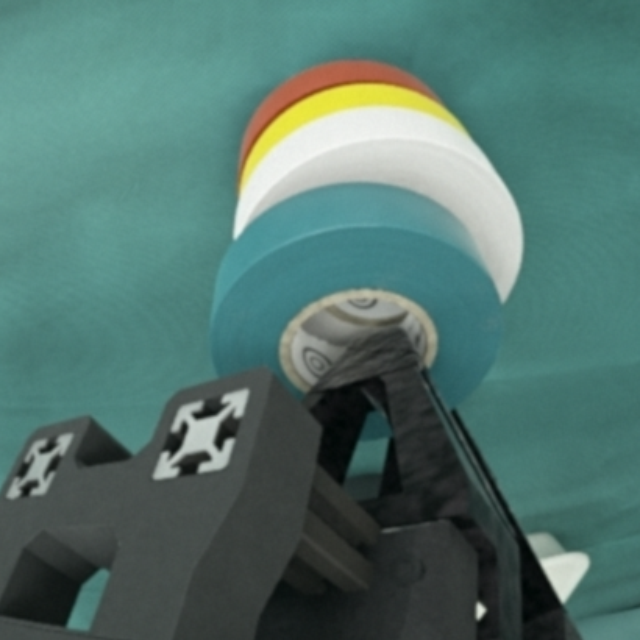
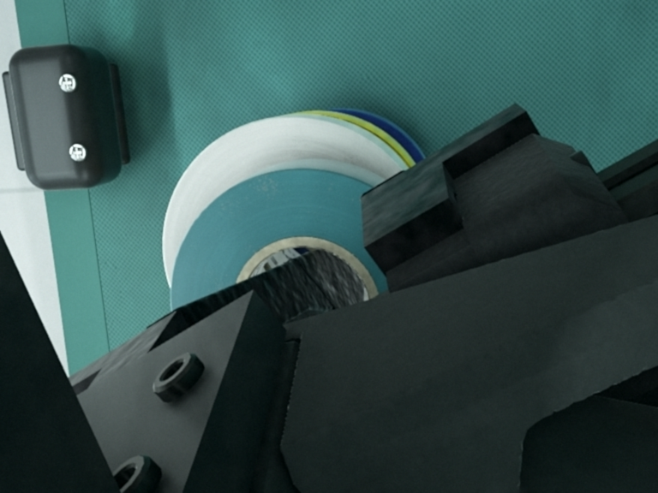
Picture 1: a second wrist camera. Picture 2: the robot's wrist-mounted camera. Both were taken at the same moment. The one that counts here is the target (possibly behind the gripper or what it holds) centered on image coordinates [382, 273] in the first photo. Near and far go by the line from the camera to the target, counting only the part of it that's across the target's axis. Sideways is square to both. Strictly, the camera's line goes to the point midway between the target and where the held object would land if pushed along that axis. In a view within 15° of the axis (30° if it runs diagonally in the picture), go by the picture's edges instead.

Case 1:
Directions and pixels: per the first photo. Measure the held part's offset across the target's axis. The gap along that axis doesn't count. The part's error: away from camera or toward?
Away from the camera.
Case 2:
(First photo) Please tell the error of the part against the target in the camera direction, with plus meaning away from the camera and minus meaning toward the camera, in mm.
+4.5 mm
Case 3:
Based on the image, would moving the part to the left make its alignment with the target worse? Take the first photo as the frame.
Yes
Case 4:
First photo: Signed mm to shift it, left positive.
-9.0 mm
